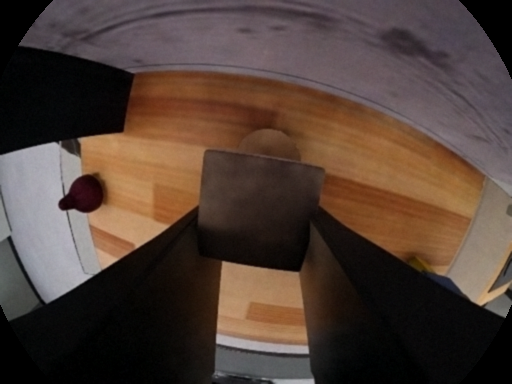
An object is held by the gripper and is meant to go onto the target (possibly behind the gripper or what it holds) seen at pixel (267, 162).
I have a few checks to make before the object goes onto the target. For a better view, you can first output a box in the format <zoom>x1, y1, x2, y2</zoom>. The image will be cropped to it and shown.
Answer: <zoom>160, 80, 340, 260</zoom>
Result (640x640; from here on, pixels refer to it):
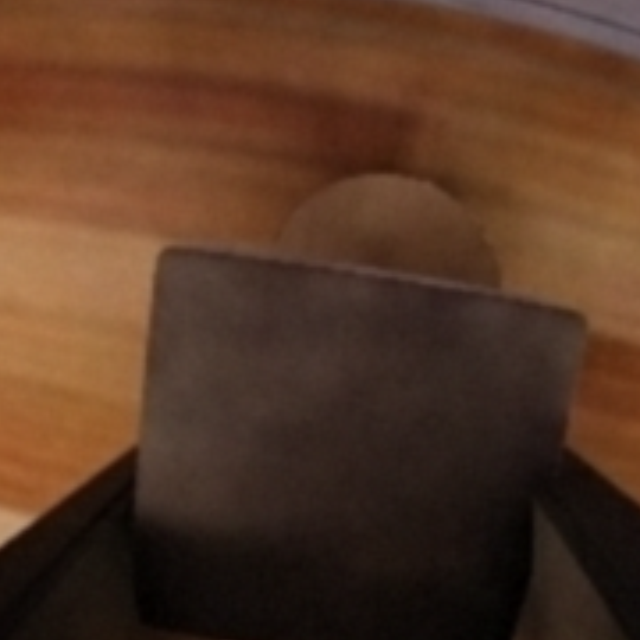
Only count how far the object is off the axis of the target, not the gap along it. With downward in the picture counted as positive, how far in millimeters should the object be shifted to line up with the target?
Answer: -7.9 mm
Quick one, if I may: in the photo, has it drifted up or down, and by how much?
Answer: Down, 7.9 mm
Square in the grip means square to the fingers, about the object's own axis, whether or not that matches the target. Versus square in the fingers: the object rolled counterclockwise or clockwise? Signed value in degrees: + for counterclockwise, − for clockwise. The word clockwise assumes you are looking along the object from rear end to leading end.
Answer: -13
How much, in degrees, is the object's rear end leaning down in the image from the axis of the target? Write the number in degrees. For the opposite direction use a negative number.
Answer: -5
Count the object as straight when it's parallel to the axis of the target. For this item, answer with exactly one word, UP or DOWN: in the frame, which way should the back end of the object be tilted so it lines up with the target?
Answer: DOWN
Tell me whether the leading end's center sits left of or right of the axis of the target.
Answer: left
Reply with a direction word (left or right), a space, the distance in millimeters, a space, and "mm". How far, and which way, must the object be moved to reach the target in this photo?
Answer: right 2.4 mm
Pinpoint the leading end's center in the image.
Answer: (348, 435)
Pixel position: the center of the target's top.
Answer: (382, 293)
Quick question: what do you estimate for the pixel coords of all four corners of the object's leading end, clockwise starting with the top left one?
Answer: (203, 242), (546, 297), (476, 603), (172, 554)
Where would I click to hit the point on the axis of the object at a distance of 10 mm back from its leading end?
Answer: (342, 475)
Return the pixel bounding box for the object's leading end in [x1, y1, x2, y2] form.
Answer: [172, 242, 546, 603]
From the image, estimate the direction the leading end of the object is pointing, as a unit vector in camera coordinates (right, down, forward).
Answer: [0.05, -0.23, 0.97]
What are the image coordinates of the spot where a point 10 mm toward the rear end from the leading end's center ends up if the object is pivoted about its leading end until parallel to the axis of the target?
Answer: (339, 485)
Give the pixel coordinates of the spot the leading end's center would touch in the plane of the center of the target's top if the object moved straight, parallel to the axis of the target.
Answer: (361, 357)
